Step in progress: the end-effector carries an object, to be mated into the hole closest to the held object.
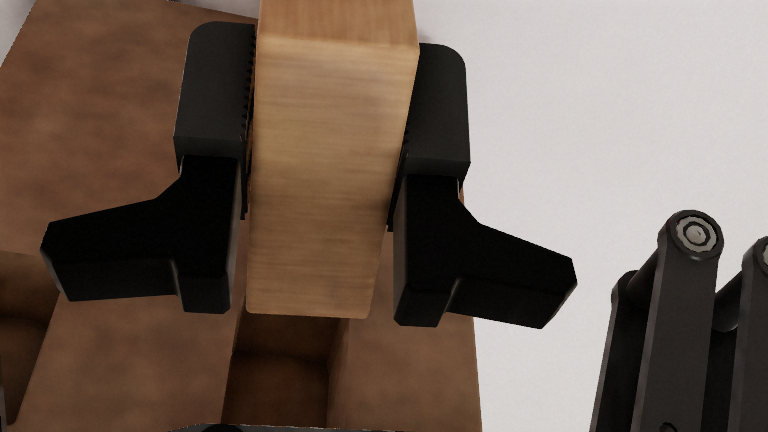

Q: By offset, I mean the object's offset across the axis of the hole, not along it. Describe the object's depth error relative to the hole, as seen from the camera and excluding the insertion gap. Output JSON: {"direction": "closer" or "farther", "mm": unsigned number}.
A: {"direction": "farther", "mm": 4.8}

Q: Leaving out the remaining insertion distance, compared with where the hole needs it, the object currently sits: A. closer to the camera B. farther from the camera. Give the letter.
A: B

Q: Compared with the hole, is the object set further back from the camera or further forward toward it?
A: Further back

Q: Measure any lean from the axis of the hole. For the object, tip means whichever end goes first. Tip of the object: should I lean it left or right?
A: Left.

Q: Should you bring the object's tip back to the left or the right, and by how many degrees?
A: The left, 6°

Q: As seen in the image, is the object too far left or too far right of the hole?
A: Too far left

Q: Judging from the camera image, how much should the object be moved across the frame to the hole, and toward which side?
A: 2.3 mm toward the right

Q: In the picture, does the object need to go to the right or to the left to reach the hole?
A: It needs to go to the right.

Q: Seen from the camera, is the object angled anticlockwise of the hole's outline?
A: Yes
